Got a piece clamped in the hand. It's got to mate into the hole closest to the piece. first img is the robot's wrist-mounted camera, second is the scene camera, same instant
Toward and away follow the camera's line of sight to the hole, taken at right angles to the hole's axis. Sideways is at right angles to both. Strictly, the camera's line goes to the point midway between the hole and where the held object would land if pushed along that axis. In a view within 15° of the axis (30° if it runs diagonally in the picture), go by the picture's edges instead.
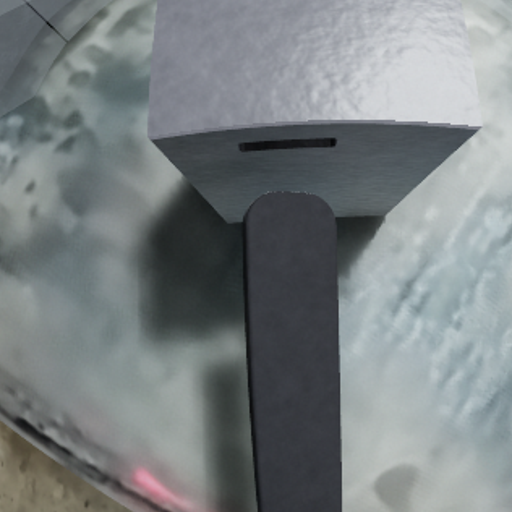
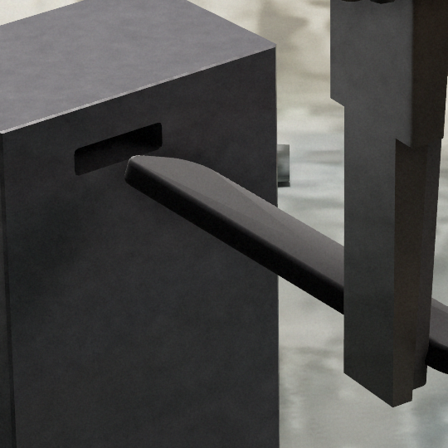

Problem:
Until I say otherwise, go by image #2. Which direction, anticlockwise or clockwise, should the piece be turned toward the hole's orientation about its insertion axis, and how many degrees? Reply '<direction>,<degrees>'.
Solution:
anticlockwise,20
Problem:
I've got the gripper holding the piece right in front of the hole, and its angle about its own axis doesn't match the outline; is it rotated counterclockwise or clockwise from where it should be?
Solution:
It's rotated 20° clockwise from where it should be.
